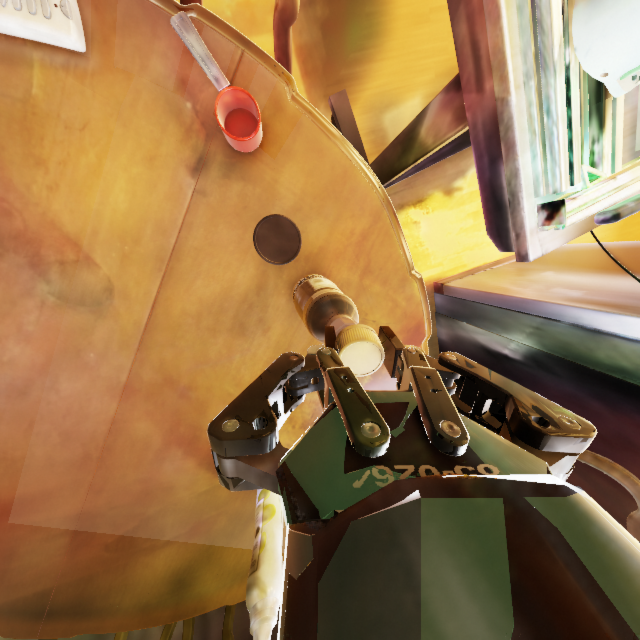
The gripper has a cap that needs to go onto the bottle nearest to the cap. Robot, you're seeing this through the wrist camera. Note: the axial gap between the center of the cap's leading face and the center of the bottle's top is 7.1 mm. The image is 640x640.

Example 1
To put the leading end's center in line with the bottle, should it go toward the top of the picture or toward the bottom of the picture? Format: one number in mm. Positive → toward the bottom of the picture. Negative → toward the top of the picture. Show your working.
Leading end at x=356, y=343, bottle at x=349, y=339
Gap along the axis ≈ 7.1 mm
Pushed straight on, it lands at x=353, y=339
Its miss has a component of 1.1 px toward the bottom of the picture
Scale that way ≈ 1.2 px/mm
Offset = 1.1 / 1.2 = 0.9 mm
Final answer: -0.9
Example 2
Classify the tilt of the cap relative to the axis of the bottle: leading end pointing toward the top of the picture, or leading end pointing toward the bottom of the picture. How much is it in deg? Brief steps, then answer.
Leading end at x=356, y=343
20 mm back along its center line: x=361, y=360
If it were straight, that would be at x=366, y=354
The difference has a component of 5.6 px toward the bottom of the picture
At about 1.37 px/mm, that's 5.6 / 1.37 = 4.1 mm
Its back end leans asin(4.1 / 20) = 12° that way, so its leading end points toward the top of the picture
Final answer: up, 12 degrees
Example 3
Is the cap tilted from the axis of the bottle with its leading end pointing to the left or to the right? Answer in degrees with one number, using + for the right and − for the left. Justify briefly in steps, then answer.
Leading end at x=356, y=343
20 mm back along its center line: x=361, y=360
If it were straight, that would be at x=366, y=354
The difference has a component of 4.4 px to the left
At about 1.43 px/mm, that's 4.4 / 1.43 = 3.1 mm
Its back end leans asin(3.1 / 20) = 9° that way, so its leading end points to the right
Final answer: 9
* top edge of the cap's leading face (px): x=358, y=323
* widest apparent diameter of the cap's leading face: 44 px
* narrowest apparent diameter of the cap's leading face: 36 px
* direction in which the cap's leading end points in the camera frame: [-0.01, -0.47, 0.88]
